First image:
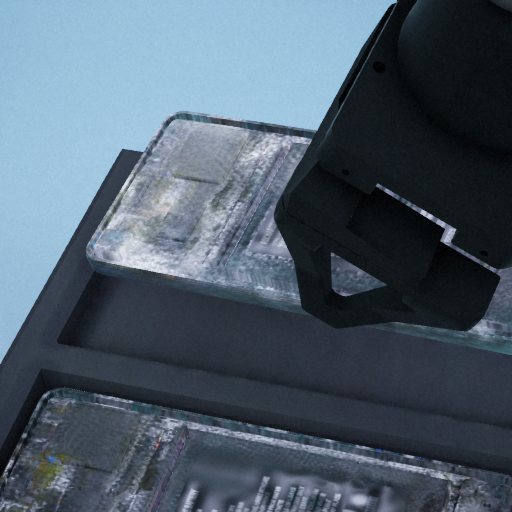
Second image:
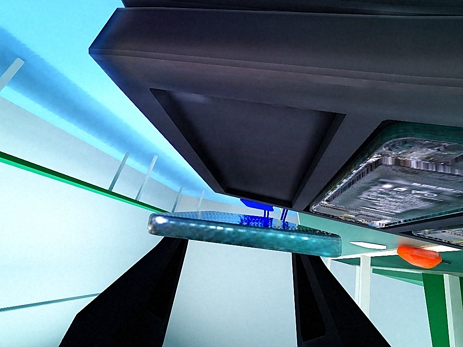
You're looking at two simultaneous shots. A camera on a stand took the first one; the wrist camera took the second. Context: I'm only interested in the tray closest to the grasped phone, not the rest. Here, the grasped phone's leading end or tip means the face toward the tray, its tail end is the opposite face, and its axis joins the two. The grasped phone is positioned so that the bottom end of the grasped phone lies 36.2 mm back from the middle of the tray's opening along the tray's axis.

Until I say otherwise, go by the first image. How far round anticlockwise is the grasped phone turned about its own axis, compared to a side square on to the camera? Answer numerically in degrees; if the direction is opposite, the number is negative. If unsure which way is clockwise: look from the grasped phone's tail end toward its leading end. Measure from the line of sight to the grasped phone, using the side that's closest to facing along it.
-35.5

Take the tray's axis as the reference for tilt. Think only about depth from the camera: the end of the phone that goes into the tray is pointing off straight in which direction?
Away from the camera

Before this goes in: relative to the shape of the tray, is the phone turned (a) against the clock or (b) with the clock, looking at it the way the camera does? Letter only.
b
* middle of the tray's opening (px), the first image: [338, 304]
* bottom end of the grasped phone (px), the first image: [338, 230]
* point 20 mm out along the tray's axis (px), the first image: [337, 264]
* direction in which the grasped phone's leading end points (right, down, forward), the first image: [0.24, 0.65, 0.72]
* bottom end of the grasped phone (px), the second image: [242, 216]
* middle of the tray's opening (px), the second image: [252, 174]
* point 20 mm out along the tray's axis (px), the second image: [246, 197]
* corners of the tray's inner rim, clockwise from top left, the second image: [149, 88], [352, 104], [292, 207], [225, 193]
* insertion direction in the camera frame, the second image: [0.26, -0.91, 0.32]
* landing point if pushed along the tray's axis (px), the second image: [252, 174]
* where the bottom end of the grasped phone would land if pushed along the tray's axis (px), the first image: [339, 304]

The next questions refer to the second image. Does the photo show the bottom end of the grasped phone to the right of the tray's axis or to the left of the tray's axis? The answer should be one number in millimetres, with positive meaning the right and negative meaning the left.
-0.1
